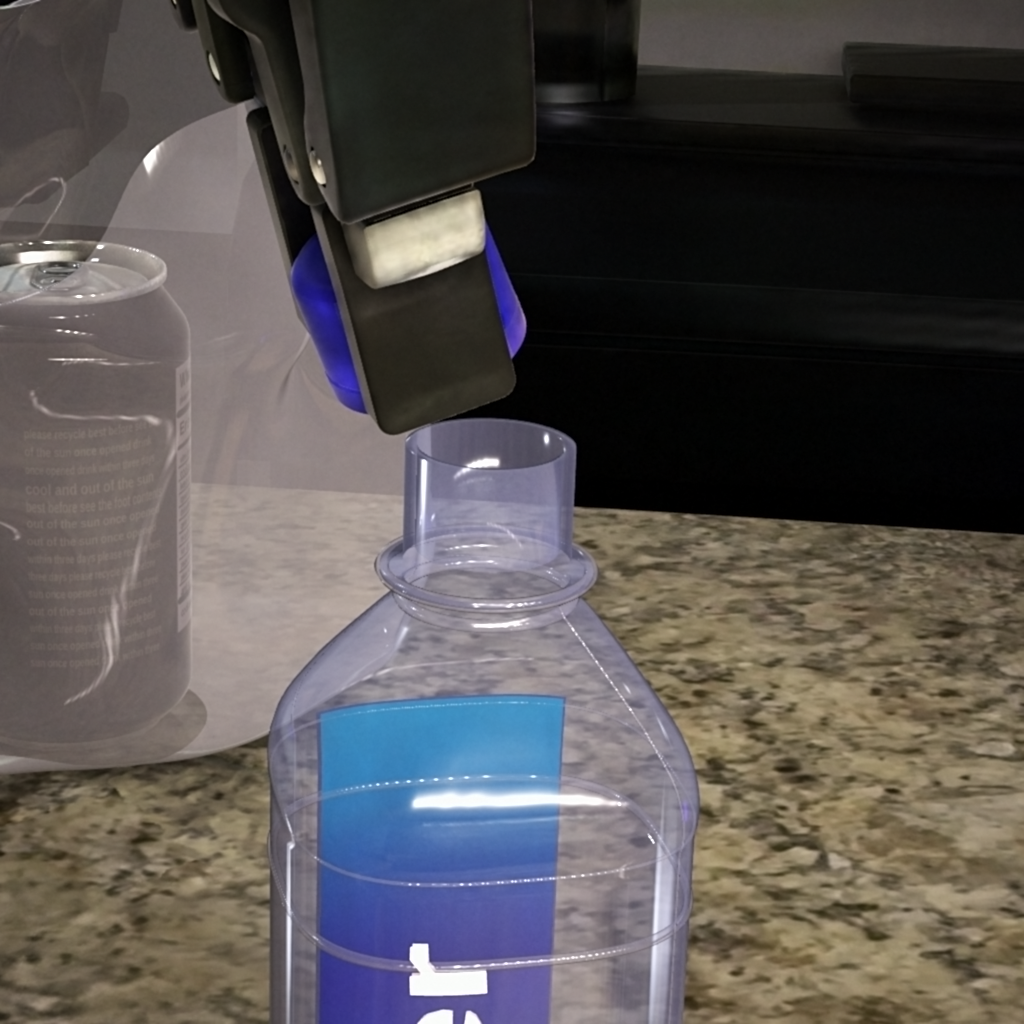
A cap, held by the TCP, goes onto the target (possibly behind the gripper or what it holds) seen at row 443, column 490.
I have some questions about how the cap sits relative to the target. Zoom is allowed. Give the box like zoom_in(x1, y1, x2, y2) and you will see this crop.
zoom_in(200, 90, 700, 590)
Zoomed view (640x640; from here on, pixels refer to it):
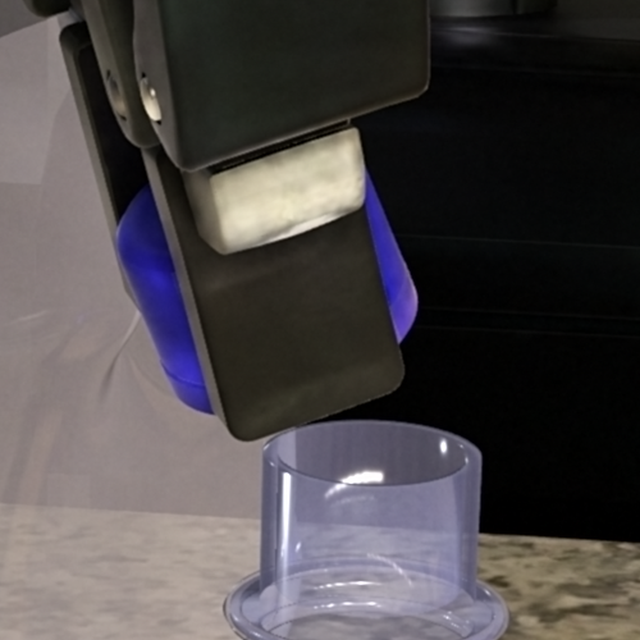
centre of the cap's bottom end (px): [294, 339]
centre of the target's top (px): [372, 453]
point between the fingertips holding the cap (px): [264, 344]
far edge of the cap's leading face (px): [286, 277]
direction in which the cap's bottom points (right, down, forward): [0.32, 0.78, 0.54]
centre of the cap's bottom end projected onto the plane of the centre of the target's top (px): [292, 413]

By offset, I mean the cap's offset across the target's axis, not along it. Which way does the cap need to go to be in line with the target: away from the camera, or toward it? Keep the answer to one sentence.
It needs to go toward the camera.

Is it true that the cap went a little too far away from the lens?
Yes

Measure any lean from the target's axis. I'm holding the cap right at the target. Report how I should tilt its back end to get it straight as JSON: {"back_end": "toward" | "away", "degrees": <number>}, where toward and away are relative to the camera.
{"back_end": "away", "degrees": 14}

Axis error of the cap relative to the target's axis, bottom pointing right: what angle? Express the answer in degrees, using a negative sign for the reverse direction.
21
